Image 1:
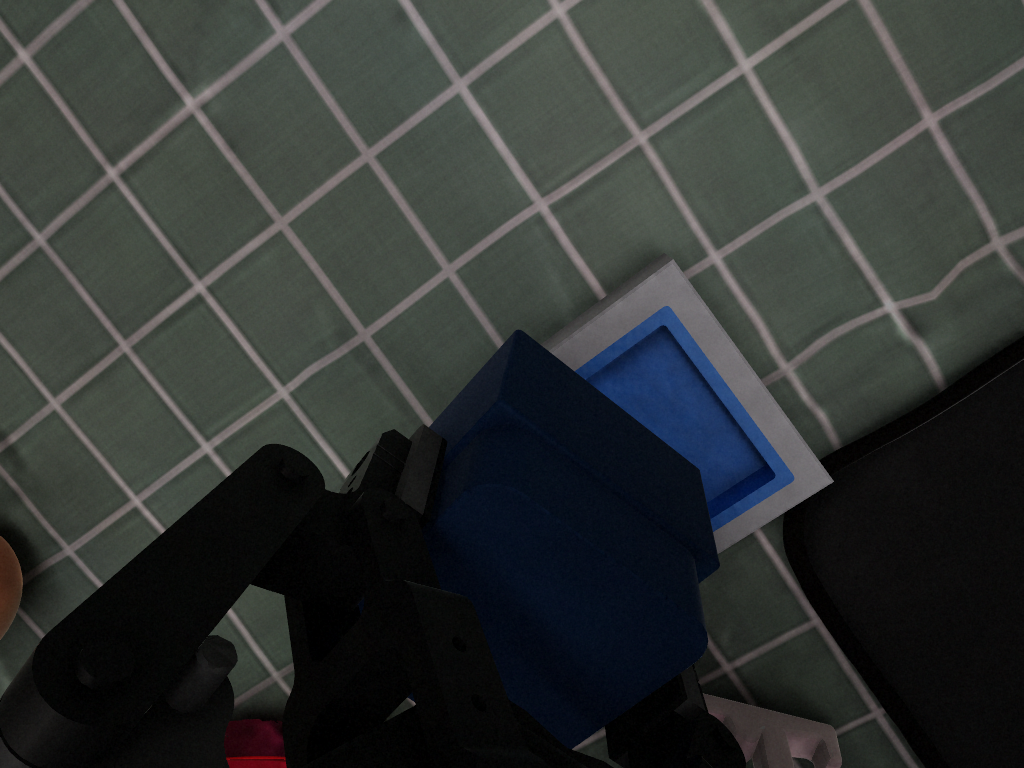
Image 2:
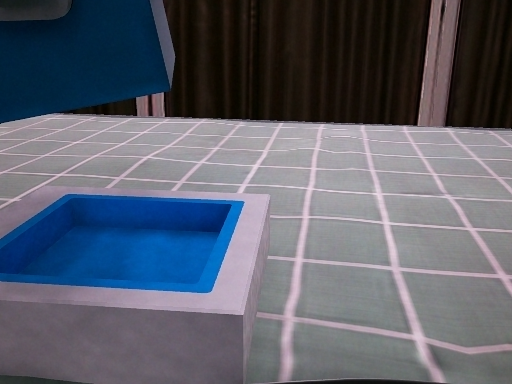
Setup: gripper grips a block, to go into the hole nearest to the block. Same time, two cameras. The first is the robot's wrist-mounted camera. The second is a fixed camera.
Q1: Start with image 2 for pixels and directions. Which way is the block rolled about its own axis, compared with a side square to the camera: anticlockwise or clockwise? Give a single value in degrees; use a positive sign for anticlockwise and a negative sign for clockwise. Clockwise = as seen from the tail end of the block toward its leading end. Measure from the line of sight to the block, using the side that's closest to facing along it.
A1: -13

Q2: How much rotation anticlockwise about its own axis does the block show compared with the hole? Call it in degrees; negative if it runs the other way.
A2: 12

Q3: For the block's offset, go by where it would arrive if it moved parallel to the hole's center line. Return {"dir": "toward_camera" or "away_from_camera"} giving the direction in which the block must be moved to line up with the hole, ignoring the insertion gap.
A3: {"dir": "toward_camera"}

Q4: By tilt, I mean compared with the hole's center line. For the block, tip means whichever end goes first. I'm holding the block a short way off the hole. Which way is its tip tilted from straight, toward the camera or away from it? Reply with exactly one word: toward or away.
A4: away

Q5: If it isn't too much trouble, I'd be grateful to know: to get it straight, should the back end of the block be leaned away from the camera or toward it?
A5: Away

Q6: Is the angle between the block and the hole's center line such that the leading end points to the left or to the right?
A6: right
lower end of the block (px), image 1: x=535, y=476
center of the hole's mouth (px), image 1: x=640, y=457
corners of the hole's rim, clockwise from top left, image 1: x=504, y=437, x=664, y=323, x=777, y=476, x=618, y=578
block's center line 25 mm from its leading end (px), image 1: x=527, y=534
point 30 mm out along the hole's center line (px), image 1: x=649, y=493
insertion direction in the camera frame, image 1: [0.08, -0.26, 0.96]
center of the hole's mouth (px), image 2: x=122, y=232
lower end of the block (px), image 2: x=87, y=87
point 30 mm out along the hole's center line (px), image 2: x=115, y=143
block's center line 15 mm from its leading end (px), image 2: x=74, y=45
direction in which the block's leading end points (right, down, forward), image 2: [0.16, 0.89, 0.43]
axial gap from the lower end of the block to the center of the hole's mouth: 43.9 mm
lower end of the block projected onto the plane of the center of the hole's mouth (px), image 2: x=98, y=202
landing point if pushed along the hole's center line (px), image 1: x=541, y=426
